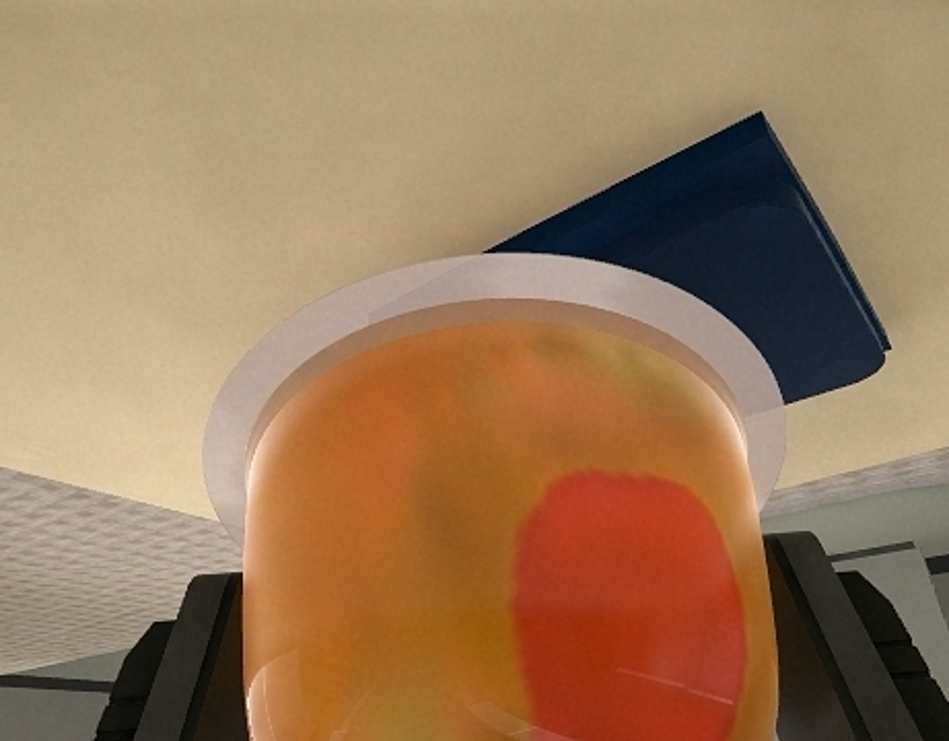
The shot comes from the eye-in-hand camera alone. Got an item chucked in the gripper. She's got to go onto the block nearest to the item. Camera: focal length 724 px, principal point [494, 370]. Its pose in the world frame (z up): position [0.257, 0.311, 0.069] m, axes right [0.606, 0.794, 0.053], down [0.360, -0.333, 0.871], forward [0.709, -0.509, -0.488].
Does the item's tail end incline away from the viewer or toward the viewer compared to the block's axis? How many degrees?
toward, 18 deg
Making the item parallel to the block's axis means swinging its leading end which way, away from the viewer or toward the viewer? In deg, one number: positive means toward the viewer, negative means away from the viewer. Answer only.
18
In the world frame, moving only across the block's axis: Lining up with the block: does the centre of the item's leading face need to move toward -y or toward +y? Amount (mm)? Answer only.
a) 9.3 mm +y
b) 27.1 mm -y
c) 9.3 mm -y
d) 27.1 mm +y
d
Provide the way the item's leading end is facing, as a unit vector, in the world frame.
[0.25, -0.19, -0.95]
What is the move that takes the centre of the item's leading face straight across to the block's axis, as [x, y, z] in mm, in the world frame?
[15.0, 27.1, 0.0]
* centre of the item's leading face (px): [494, 498]
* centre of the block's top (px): [671, 364]
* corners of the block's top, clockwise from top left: [417, 356], [787, 184], [898, 372], [609, 461]
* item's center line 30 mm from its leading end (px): [507, 688]
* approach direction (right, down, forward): [-0.05, -0.87, 0.49]
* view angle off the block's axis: 62 deg
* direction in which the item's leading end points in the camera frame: [-0.05, -0.68, 0.73]
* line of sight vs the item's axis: 53 deg
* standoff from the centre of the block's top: 20.1 mm
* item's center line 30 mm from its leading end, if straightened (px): [506, 707]
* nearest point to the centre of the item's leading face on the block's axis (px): [694, 478]
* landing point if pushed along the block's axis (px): [488, 385]
